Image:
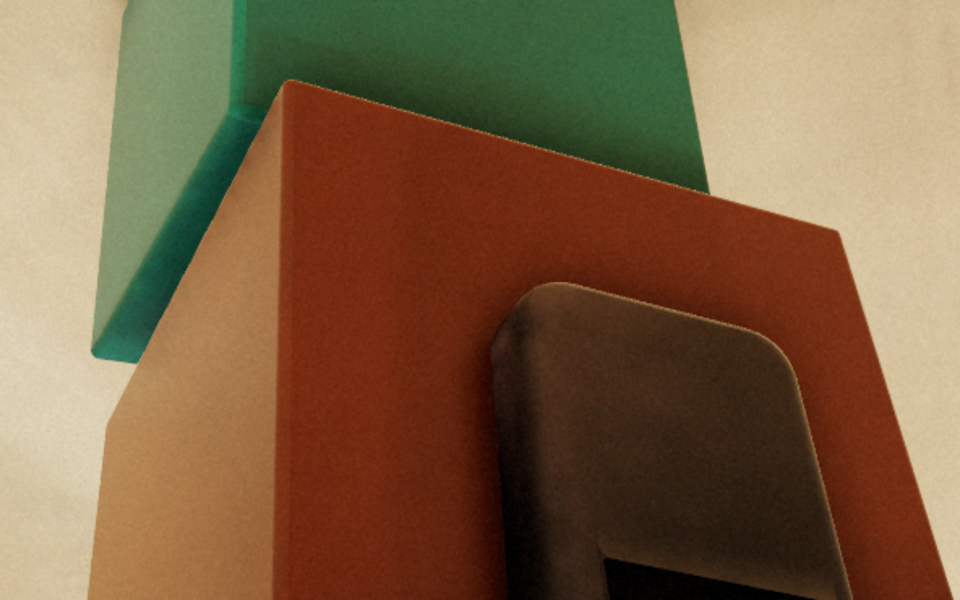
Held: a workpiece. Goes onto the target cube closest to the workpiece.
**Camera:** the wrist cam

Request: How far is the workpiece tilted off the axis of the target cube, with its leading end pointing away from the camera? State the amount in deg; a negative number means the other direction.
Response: 7
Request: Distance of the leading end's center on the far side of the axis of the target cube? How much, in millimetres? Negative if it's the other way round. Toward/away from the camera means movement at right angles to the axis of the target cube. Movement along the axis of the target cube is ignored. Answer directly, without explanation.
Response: -2
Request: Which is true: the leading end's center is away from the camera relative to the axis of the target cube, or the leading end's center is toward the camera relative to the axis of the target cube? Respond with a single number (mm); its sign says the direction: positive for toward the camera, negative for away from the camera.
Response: 2
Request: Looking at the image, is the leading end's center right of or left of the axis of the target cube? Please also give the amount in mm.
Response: Right, 6 mm
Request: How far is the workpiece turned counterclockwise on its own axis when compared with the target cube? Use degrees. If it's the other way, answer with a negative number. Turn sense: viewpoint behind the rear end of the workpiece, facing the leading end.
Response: 0
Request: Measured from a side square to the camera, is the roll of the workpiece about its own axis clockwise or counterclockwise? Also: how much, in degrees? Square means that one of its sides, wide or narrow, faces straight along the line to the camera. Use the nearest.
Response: Clockwise, 28°
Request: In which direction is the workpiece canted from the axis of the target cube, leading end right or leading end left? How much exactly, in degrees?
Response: Left, 1°
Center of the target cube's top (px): (387, 294)
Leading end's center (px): (454, 329)
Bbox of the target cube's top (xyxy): [87, 107, 721, 419]
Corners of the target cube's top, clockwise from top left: (233, 107), (721, 221), (491, 419), (87, 359)
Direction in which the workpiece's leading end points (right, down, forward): [-0.09, -0.77, 0.64]
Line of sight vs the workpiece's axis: 55°
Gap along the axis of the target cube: 5 mm
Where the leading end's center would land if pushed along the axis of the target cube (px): (451, 280)
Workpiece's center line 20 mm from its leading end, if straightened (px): (466, 544)
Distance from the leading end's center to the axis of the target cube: 6 mm
